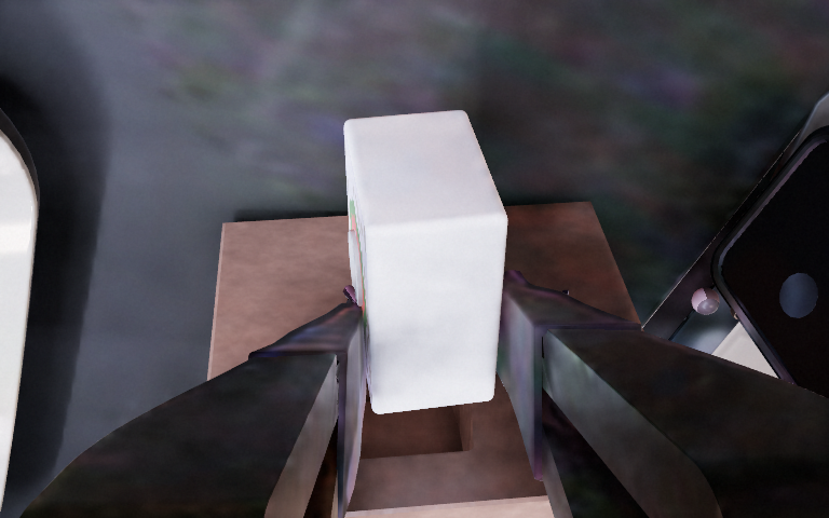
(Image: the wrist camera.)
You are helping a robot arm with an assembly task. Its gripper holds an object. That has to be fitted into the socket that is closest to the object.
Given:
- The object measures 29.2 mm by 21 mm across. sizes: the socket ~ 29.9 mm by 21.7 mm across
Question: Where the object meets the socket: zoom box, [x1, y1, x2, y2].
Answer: [210, 70, 640, 500]
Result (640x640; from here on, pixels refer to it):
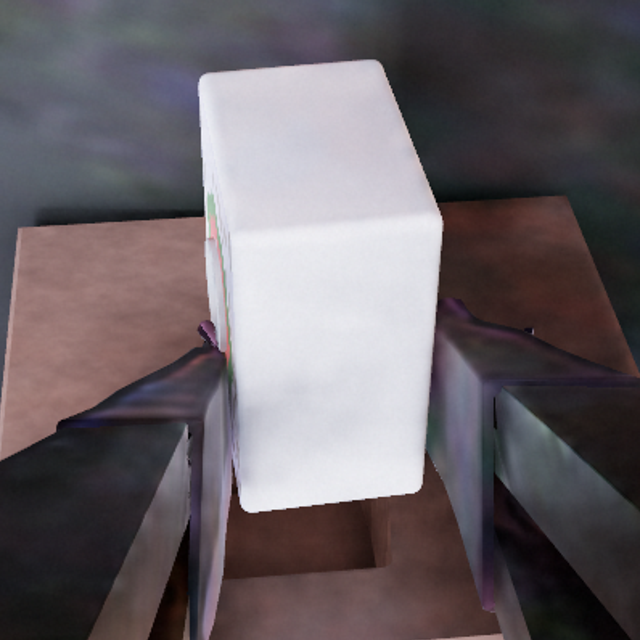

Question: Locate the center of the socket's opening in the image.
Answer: (289, 473)

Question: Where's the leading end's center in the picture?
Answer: (311, 410)

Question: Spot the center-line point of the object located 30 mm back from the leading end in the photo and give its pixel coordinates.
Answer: (312, 194)

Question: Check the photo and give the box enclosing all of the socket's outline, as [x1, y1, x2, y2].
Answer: [192, 379, 400, 581]

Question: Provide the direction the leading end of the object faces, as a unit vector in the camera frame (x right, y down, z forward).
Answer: [0.00, 0.77, 0.63]

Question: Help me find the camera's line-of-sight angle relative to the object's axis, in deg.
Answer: 45°

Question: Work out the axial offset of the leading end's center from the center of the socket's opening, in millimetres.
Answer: 10 mm

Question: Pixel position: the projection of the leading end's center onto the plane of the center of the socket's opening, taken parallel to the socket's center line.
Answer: (310, 471)

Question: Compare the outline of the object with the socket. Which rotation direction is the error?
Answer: Counterclockwise

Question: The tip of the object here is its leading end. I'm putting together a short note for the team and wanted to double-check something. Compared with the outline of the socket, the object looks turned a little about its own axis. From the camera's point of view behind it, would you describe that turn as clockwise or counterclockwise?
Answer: Counterclockwise

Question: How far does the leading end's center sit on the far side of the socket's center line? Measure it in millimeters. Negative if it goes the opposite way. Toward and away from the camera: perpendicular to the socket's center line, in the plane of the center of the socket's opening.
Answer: 0

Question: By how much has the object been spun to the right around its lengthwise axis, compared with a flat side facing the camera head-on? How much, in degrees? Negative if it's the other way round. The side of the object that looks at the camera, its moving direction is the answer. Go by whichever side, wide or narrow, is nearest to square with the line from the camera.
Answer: 10

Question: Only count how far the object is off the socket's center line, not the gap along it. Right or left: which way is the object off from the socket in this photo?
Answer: It's off to the right.

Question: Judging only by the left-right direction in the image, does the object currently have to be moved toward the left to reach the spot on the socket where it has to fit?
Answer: Yes

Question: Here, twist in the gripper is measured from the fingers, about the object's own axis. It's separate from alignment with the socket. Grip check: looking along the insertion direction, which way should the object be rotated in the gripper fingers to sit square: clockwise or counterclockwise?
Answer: Clockwise

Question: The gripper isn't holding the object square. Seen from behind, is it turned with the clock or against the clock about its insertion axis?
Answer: It's turned against the clock.

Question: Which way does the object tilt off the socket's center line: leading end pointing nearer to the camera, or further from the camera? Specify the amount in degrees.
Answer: 0°

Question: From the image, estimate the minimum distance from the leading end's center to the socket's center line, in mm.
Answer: 2 mm
